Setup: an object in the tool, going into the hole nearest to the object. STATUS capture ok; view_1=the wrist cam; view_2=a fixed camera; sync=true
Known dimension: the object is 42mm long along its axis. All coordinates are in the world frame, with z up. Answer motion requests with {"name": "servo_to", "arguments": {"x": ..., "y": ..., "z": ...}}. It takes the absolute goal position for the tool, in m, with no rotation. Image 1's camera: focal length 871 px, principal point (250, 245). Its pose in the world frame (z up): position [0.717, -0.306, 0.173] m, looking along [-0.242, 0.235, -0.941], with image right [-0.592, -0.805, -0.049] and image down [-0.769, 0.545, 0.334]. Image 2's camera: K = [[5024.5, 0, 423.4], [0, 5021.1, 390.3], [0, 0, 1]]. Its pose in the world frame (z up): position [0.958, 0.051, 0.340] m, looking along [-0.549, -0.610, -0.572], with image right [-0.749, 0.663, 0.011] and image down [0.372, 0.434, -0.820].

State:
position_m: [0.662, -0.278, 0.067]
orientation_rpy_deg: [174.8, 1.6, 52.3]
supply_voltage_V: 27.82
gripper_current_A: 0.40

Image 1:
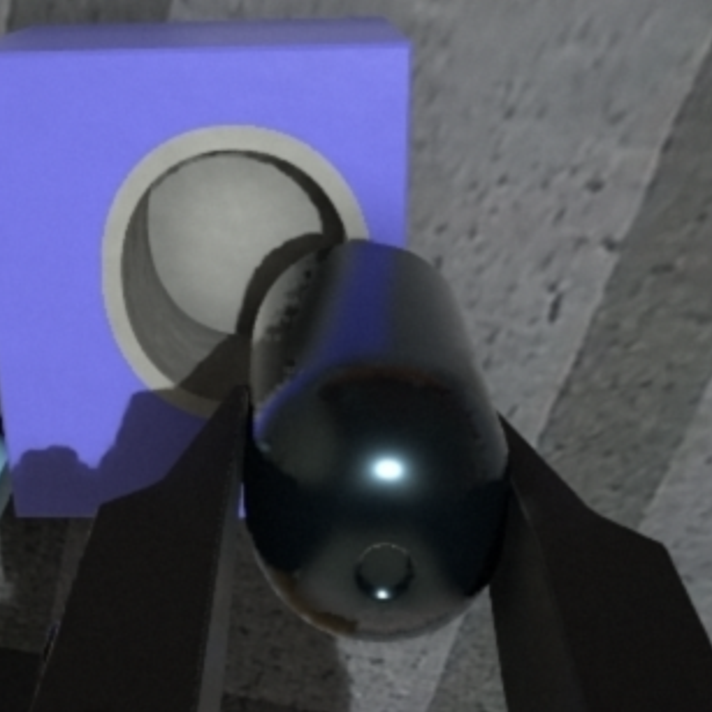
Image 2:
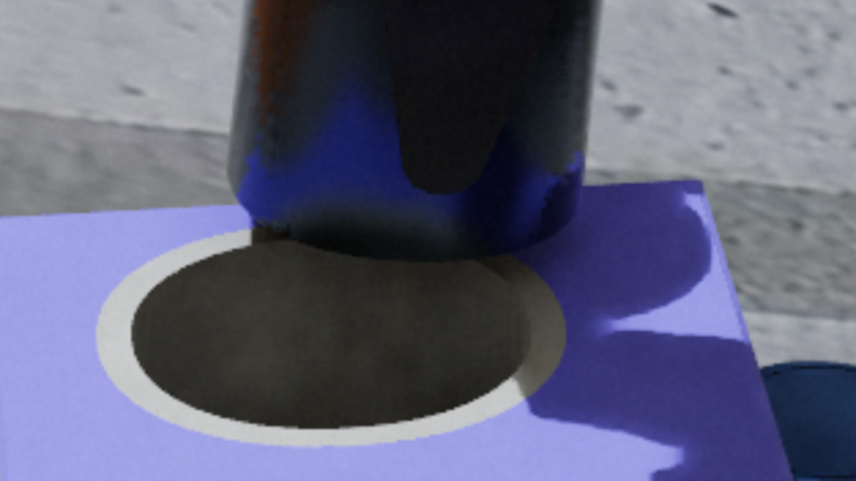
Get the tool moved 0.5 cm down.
{"name": "servo_to", "arguments": {"x": 0.662, "y": -0.278, "z": 0.062}}

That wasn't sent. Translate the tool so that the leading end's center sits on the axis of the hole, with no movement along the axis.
{"name": "servo_to", "arguments": {"x": 0.680, "y": -0.269, "z": 0.067}}
